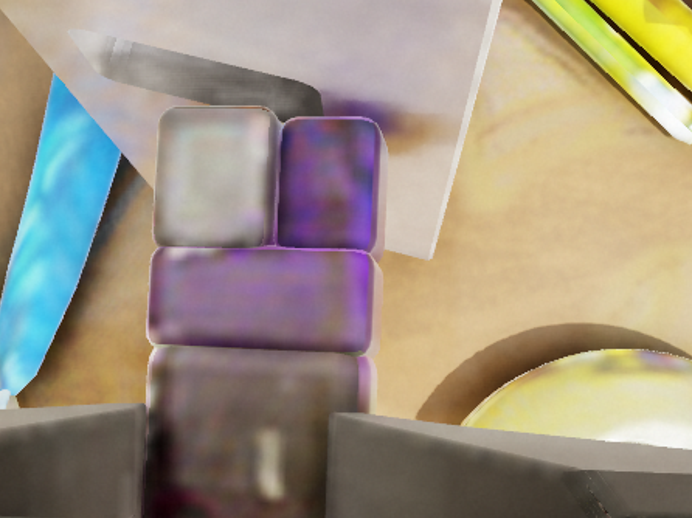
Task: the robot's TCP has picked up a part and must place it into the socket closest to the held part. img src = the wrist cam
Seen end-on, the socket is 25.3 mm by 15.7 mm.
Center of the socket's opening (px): (200, 81)
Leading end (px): (273, 116)
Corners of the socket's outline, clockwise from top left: (61, 24), (319, 85), (326, 133), (100, 78)
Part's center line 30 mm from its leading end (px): (258, 418)
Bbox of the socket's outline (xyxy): [61, 24, 326, 133]
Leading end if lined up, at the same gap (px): (196, 96)
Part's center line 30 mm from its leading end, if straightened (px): (190, 407)
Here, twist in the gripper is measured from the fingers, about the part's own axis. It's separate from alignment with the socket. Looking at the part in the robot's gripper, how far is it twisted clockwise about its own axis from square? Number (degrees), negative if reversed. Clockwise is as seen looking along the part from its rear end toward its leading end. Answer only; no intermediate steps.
-13
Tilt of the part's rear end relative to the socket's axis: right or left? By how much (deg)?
Right, 13 degrees
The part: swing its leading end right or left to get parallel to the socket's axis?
Right
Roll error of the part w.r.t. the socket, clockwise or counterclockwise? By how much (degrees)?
Counterclockwise, 5 degrees
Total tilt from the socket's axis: 13 degrees
